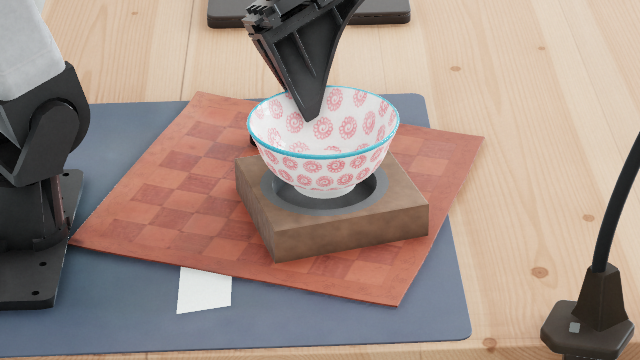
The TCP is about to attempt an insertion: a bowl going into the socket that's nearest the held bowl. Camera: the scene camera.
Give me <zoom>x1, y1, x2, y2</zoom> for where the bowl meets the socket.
<zoom>230, 90, 450, 310</zoom>
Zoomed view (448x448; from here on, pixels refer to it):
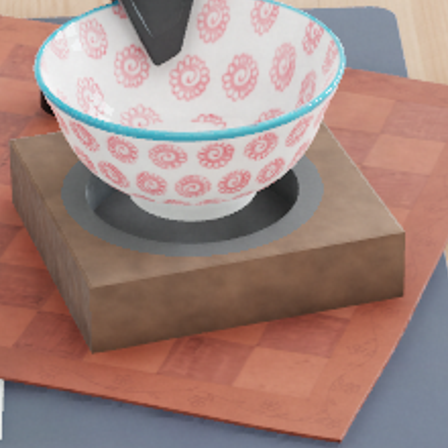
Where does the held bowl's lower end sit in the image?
(192, 190)
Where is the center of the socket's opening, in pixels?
(192, 188)
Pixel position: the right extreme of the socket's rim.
(299, 186)
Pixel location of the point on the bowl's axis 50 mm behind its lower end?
(189, 78)
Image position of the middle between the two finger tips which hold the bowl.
(166, 58)
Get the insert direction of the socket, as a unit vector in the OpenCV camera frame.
[0.02, 0.87, 0.50]
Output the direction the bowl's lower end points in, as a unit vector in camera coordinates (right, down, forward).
[0.03, 0.87, 0.50]
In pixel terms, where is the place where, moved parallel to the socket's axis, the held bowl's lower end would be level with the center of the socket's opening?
(193, 190)
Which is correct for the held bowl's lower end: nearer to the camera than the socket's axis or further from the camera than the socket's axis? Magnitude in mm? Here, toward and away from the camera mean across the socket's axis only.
nearer, 1.4 mm
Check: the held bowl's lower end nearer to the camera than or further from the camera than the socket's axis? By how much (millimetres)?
nearer, 1.4 mm
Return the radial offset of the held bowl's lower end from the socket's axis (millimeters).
1.5 mm
